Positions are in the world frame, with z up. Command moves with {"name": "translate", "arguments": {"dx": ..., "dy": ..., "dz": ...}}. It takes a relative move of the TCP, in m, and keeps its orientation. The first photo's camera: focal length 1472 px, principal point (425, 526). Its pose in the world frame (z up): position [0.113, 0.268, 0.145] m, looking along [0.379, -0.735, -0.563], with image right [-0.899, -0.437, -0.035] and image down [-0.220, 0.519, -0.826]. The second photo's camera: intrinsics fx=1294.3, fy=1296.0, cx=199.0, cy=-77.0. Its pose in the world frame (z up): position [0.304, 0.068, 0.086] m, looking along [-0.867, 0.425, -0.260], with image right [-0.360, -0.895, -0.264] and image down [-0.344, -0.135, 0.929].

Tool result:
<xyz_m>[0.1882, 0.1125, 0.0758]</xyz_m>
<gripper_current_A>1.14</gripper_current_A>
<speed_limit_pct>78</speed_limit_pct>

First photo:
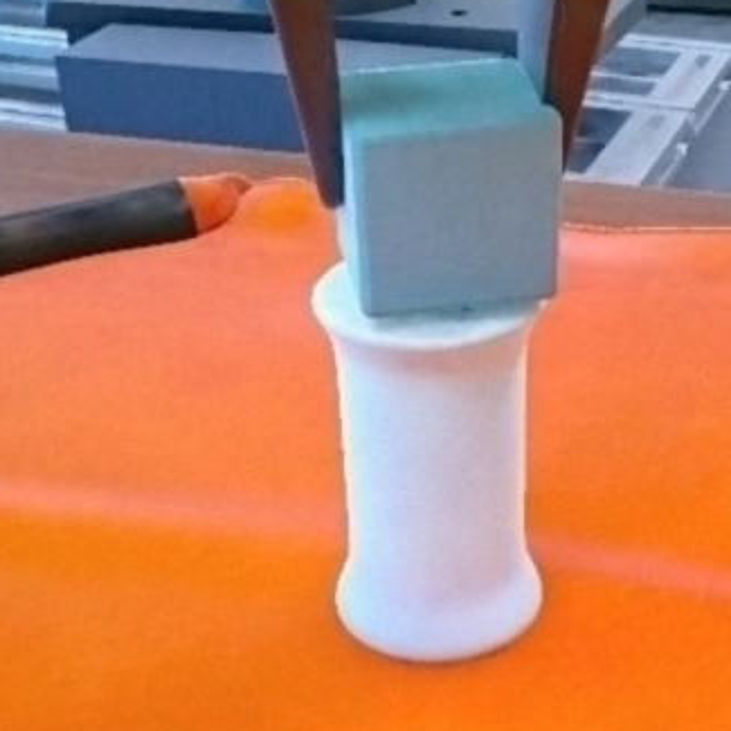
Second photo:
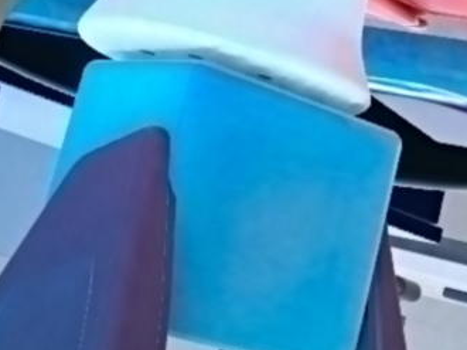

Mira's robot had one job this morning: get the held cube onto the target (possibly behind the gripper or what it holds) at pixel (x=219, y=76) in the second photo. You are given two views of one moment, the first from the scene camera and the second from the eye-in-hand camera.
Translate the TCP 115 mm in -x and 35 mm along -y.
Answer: {"name": "translate", "arguments": {"dx": -0.1150, "dy": -0.0350, "dz": 0.0000}}
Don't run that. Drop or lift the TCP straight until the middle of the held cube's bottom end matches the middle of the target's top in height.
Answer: {"name": "translate", "arguments": {"dx": 0.0000, "dy": 0.0000, "dz": -0.0011}}
